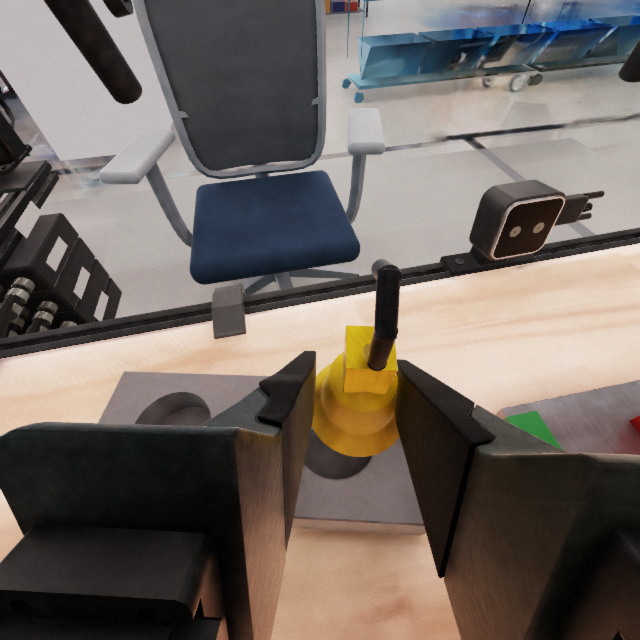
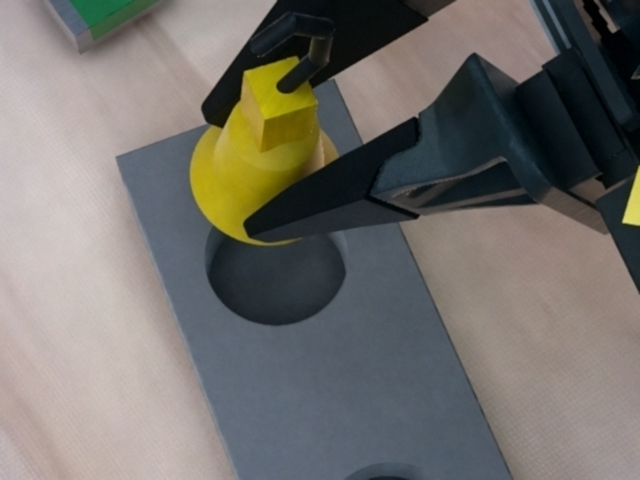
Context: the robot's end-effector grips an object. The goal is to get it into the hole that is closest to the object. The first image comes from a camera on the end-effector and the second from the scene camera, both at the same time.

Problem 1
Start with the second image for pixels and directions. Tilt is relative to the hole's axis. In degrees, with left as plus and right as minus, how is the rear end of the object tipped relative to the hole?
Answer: -5°
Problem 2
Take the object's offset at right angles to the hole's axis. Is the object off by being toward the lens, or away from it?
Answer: Away from the lens, 7.2 mm.
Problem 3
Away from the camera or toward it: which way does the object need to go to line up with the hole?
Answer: toward
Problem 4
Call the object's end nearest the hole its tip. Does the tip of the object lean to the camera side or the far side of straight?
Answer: It leans to the camera side, by 3°.
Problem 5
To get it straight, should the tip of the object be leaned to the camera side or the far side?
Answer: Lean it 3° to the far side.
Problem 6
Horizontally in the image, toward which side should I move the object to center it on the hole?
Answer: The right.
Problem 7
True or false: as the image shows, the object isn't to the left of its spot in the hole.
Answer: False
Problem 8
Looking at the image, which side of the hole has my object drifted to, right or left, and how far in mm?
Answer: Left, 1.2 mm
